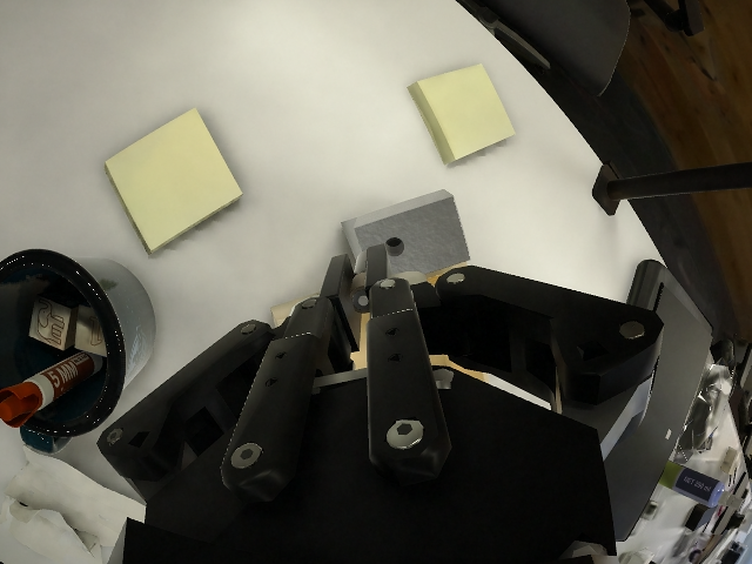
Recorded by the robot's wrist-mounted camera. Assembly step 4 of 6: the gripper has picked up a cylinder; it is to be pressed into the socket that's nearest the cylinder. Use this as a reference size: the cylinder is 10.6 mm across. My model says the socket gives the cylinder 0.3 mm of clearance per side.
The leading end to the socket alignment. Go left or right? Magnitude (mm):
13 mm right

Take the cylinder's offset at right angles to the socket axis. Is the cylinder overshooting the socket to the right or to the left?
left

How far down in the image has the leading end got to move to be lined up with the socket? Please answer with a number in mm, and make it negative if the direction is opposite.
5
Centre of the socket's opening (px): (394, 247)
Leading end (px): (368, 261)
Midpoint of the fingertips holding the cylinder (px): (364, 273)
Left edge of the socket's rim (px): (384, 246)
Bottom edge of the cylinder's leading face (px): (368, 272)
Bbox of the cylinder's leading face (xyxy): [356, 249, 380, 272]
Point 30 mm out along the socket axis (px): (396, 262)
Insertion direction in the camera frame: [0.02, -0.33, 0.94]
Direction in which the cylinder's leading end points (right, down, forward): [0.02, -0.36, 0.93]

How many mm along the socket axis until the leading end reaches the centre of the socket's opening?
Hard to tell from nearly end-on: roughly 33 to 56 mm. A side view would help.
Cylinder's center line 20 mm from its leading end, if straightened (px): (366, 275)
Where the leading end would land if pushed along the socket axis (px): (371, 238)
